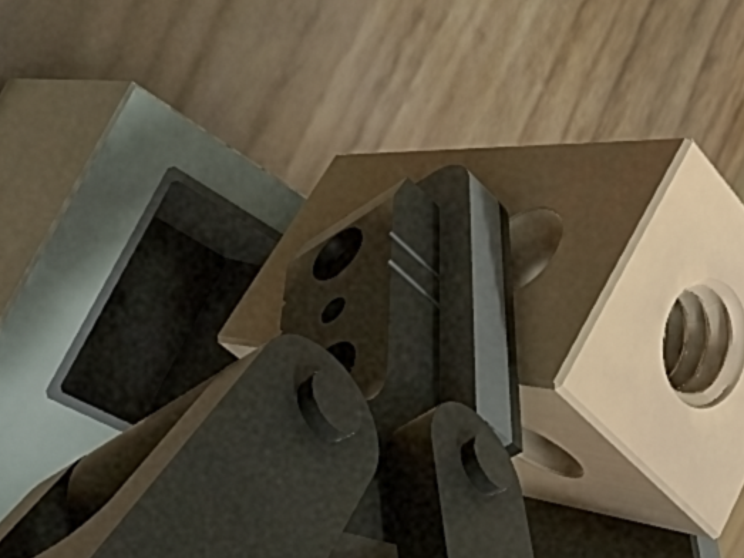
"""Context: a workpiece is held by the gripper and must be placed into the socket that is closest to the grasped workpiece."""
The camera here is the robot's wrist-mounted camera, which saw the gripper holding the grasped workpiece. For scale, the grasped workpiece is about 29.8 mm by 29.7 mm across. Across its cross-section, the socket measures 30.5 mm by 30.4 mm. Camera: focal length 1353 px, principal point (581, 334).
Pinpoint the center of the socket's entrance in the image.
(213, 334)

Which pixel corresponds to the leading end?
(354, 310)

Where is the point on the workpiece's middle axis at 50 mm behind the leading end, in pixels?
(624, 335)

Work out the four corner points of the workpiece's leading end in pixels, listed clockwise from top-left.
(335, 151), (474, 285), (371, 462), (212, 339)

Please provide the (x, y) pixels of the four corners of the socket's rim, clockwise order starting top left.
(173, 178), (348, 286), (250, 480), (57, 390)

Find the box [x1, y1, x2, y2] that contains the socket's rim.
[57, 178, 348, 480]

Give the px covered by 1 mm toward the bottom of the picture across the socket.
7.5

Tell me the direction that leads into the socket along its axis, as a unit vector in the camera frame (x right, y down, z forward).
[-0.66, -0.15, 0.74]

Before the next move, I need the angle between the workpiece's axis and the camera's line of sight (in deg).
35°

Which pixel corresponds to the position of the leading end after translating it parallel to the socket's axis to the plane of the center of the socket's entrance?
(306, 298)

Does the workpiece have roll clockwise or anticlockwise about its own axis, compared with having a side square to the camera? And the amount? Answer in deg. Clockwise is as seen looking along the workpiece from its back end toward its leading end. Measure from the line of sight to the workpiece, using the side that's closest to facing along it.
clockwise, 31°

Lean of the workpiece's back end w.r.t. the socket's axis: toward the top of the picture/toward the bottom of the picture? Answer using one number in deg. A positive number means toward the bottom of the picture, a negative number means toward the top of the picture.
-5

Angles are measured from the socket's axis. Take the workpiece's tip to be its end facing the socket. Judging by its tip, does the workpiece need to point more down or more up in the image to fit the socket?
up

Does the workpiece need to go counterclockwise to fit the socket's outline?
Yes

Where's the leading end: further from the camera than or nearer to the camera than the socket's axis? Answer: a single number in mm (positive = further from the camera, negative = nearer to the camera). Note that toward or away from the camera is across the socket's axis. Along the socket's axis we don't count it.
+12.0

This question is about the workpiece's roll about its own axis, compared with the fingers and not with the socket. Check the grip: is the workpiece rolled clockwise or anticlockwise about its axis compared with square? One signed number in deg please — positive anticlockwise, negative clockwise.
-1

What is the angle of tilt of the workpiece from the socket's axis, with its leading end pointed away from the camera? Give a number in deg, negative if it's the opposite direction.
-1

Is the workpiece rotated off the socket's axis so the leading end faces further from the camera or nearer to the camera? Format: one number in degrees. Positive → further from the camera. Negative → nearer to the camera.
-1
